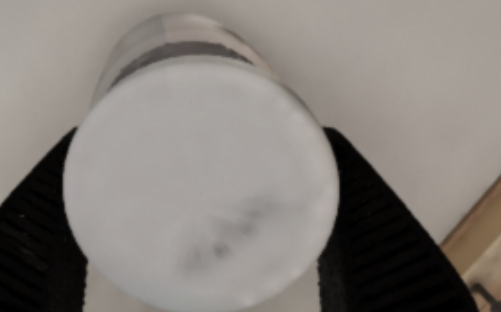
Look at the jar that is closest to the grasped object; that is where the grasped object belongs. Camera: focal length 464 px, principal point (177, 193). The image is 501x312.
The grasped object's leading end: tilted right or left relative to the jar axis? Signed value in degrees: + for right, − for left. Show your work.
Leading end at (199, 186)
10 mm back along its center line: (197, 204)
If it were straight, that would be at (204, 206)
The difference has a component of 6.1 px left
At about 4.68 px/mm, that's 6.1 / 4.68 = 1.3 mm
Its rear end leans asin(1.3 / 10) = 7° that way, so its leading end points right
So: 7
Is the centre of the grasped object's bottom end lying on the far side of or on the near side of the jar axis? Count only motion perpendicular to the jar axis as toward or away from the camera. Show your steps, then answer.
Leading end at (199, 186), jar at (192, 146)
Gap along the axis ≈ 20.1 mm
Pushed straight on, it lands at (192, 153)
Its miss has a component of 7.3 px to the far side
Scale that way ≈ 3.43 px/mm
Offset = 7.3 / 3.43 = 2.1 mm
So: Far side
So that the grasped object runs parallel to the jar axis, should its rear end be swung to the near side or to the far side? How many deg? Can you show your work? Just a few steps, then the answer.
Leading end at (199, 186)
10 mm back along its center line: (197, 204)
If it were straight, that would be at (204, 206)
The difference has a component of 3.4 px to the near side
At about 4.09 px/mm, that's 3.4 / 4.09 = 0.8 mm
Its rear end leans asin(0.8 / 10) = 5° that way, so its leading end points to the far side
So: 5 degrees to the far side
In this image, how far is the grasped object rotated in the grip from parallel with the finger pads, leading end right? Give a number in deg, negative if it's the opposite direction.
0
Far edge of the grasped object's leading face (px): (222, 290)
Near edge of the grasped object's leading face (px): (170, 57)
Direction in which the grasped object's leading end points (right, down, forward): [0.09, -0.41, 0.91]
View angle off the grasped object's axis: 23 degrees
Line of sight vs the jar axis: 22 degrees
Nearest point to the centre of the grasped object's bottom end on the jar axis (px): (199, 177)
